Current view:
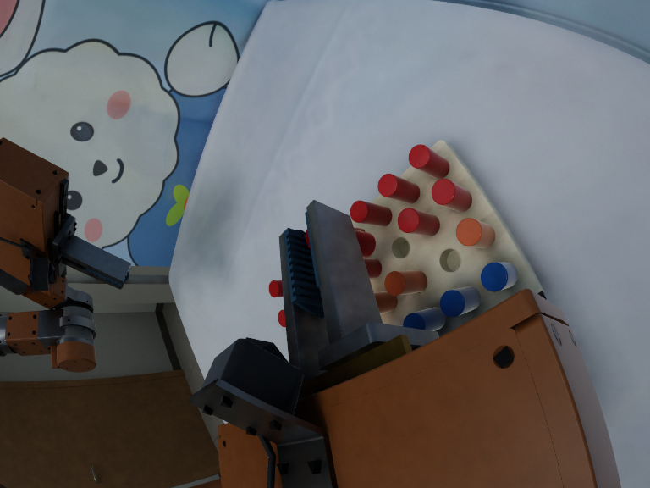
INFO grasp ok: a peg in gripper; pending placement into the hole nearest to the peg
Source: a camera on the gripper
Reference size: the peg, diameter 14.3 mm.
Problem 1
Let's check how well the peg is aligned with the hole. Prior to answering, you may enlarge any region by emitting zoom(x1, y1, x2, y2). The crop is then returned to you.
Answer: zoom(340, 200, 440, 300)
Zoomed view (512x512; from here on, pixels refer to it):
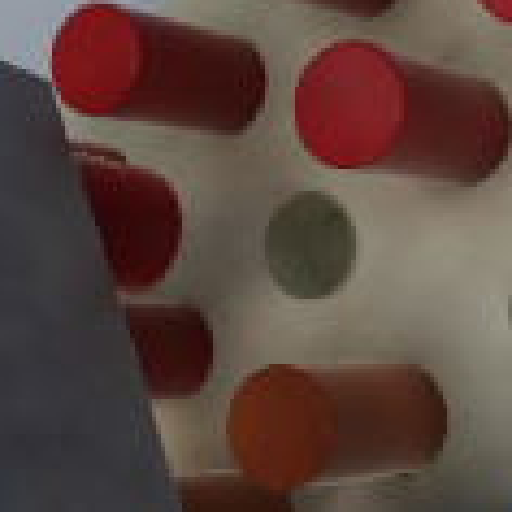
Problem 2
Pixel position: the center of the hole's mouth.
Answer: (308, 246)
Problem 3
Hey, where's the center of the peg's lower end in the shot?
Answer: (134, 231)
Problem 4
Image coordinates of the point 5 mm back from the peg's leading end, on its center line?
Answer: (106, 225)
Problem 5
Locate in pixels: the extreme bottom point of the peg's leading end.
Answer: (126, 294)
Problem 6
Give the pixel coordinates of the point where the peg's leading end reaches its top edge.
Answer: (142, 167)
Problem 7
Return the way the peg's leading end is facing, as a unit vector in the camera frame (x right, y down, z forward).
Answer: [0.73, 0.12, 0.67]
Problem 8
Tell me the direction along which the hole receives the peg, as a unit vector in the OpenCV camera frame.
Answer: [0.71, 0.05, 0.71]
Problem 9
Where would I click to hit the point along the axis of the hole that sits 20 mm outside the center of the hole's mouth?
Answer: (223, 239)
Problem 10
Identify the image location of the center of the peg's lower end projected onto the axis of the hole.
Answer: (133, 232)
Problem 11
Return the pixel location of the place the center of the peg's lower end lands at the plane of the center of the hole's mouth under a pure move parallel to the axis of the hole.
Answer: (309, 245)
